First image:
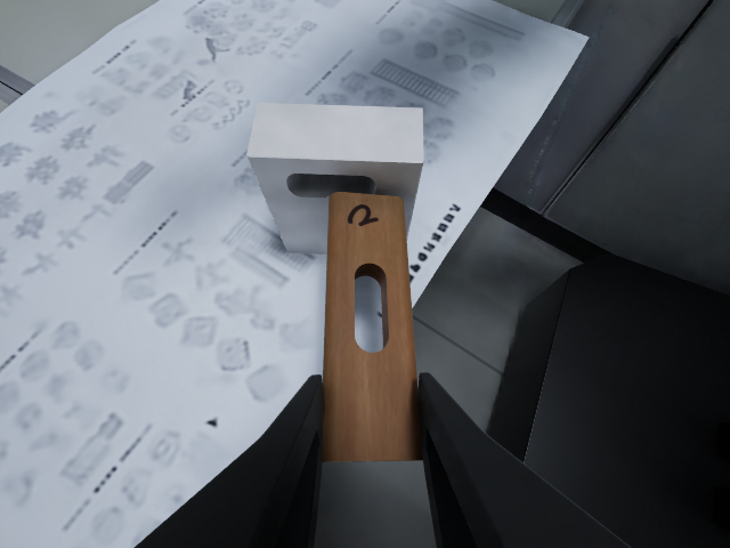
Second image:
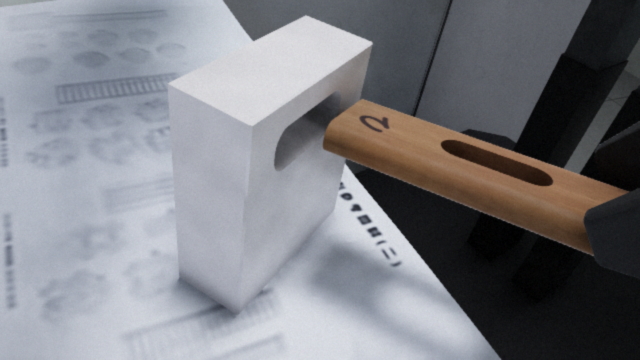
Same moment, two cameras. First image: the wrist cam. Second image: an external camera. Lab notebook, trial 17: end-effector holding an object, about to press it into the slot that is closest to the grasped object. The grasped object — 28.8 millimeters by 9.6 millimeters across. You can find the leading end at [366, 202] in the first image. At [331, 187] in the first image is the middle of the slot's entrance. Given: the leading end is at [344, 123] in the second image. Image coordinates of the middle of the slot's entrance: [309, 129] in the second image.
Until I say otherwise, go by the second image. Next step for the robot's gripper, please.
Tilt the object's tail end 5° down in the image, pivoting on its leading end. Twist it 8° counterclockwise, as seen from its tail end. Shift the object 6.0 mm down in the image and 12.4 mm closer to the camera. Then guide it straight in.
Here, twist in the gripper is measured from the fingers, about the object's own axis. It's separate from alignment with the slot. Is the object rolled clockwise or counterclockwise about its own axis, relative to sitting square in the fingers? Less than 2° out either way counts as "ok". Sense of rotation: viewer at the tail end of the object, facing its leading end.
clockwise
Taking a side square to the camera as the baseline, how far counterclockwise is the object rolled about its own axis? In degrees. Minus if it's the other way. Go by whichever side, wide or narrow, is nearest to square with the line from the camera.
26
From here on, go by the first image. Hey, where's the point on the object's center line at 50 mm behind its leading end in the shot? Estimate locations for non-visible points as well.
[369, 326]
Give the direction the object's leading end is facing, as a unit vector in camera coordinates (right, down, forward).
[-0.02, -0.89, 0.45]
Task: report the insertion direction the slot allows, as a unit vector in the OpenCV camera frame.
[0.04, -0.92, 0.40]
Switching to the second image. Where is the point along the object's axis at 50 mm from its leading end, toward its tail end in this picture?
[509, 184]
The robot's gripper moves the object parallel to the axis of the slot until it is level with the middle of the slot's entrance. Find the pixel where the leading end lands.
[332, 117]
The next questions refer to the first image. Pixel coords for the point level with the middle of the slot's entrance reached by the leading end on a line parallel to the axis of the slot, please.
[367, 192]
